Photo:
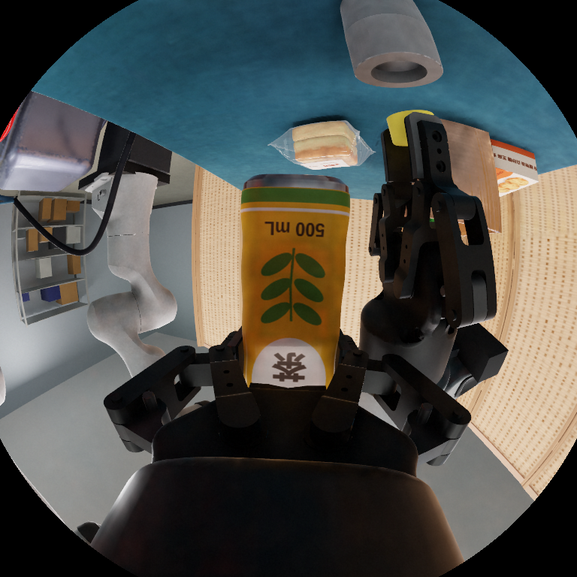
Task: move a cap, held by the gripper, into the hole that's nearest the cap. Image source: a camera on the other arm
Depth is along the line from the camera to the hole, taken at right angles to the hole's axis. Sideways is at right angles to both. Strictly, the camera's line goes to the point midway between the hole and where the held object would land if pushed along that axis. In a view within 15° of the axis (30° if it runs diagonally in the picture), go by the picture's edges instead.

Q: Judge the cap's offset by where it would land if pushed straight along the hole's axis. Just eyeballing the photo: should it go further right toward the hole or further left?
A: It should go further left.
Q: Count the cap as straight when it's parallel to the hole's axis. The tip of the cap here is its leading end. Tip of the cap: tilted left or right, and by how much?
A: Left by 6°
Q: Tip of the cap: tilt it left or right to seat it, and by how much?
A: Right by 6°
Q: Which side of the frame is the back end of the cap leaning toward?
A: Right
